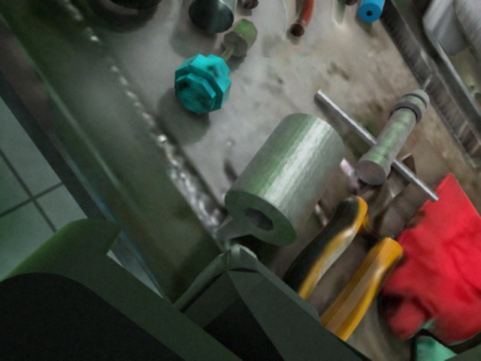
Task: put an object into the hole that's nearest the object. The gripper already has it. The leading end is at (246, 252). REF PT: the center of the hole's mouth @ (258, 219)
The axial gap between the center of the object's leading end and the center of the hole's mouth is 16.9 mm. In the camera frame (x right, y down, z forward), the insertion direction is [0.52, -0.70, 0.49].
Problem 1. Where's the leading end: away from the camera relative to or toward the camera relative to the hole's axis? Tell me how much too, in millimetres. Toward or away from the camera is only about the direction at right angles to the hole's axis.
Toward, 4.4 mm

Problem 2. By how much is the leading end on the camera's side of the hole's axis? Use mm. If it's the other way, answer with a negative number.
4.4

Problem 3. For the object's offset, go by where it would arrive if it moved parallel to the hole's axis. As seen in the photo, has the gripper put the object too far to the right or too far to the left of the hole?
It has put it too far to the right.

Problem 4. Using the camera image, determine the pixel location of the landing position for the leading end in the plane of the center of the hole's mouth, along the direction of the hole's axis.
(267, 219)

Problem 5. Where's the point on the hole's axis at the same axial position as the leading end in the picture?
(237, 251)
